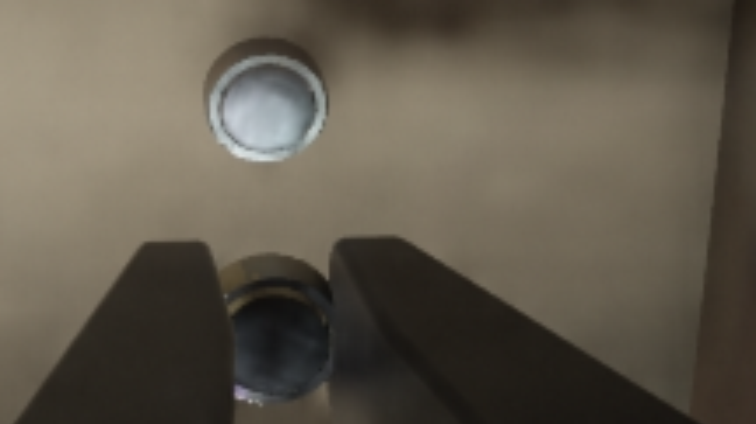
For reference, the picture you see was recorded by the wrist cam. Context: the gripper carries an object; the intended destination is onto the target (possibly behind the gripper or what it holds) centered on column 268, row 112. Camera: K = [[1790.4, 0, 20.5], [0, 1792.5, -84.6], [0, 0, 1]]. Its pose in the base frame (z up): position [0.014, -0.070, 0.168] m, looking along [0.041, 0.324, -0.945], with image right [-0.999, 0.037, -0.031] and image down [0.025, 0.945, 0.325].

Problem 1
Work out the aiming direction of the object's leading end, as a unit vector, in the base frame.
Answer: [0.03, 0.07, -1.00]
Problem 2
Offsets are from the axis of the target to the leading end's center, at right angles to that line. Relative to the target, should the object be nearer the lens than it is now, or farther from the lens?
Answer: Nearer
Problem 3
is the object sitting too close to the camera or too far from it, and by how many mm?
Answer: too far from the camera, 3.4 mm
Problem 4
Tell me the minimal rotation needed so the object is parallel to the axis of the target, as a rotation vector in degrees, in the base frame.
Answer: [-4, 2, 0]
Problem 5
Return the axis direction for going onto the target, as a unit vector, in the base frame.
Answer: [0.00, 0.00, -1.00]
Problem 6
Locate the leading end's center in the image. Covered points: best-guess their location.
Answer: (266, 317)
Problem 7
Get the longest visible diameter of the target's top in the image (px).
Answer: 122 px
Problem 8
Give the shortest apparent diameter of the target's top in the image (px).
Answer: 110 px
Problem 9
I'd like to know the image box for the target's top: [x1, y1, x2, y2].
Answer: [207, 56, 329, 167]
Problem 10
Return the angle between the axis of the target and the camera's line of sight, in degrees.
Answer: 25.9°
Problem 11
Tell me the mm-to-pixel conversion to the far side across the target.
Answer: 12.9
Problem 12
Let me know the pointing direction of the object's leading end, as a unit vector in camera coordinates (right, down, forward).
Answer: [0.01, -0.26, 0.97]
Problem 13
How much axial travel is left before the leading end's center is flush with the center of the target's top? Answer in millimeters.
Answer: 20.5 mm
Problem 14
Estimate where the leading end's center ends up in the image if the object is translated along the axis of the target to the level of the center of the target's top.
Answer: (238, 162)
